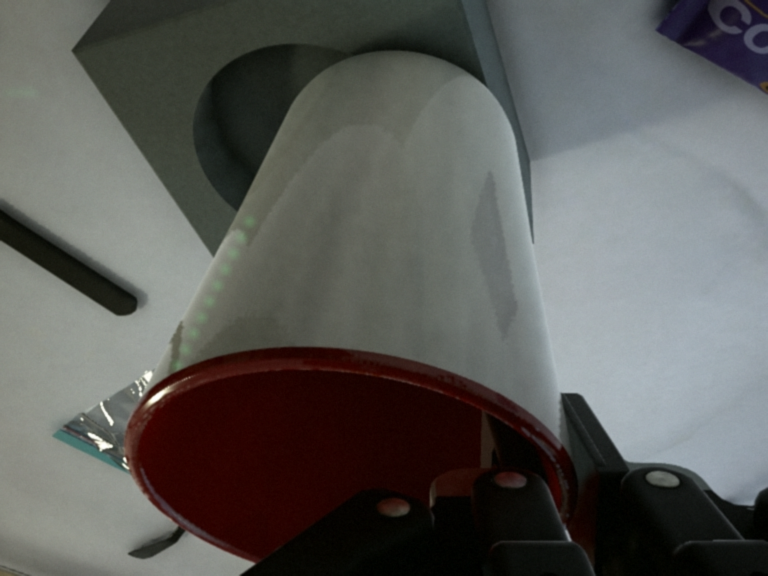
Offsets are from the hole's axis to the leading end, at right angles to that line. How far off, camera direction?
9.0 mm too close to the camera.
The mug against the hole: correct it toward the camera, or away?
away
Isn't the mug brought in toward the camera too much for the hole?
Yes
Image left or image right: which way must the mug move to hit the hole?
Image left
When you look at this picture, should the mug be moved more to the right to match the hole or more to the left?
left
